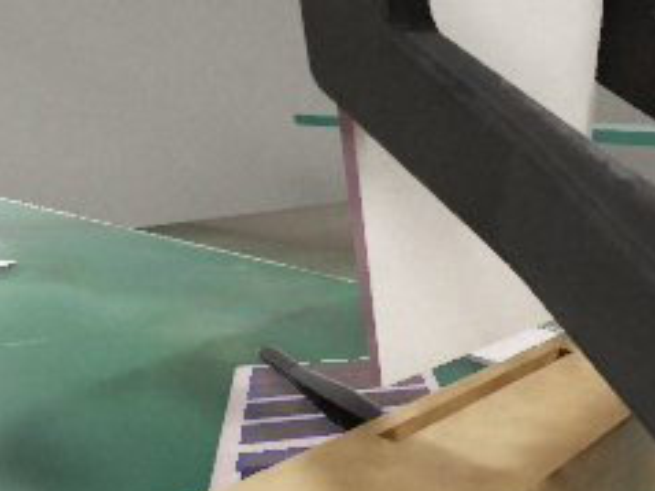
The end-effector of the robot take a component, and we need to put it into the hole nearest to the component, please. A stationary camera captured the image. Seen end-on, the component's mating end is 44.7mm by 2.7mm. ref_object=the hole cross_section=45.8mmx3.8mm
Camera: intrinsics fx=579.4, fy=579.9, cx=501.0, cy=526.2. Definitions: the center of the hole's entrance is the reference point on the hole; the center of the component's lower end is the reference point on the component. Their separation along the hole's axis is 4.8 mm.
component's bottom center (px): (485, 343)
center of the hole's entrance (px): (490, 387)
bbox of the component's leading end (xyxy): [371, 309, 573, 388]
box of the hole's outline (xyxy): [376, 347, 574, 443]
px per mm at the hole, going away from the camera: 2.5
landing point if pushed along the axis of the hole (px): (485, 371)
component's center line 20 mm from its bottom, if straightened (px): (486, 204)

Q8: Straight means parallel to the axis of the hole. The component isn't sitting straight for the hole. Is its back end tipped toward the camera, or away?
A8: Toward

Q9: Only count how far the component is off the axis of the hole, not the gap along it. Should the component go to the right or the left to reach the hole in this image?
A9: The right

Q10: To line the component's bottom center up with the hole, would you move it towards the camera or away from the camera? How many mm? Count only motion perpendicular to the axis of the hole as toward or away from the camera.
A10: 6.6 mm towards

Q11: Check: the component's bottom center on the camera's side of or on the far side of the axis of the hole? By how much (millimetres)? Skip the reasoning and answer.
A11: 6.6 mm to the far side

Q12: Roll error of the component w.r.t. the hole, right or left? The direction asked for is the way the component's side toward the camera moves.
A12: left

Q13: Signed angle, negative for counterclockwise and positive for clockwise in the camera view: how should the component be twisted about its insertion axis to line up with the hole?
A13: -6°
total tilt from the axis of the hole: 3°
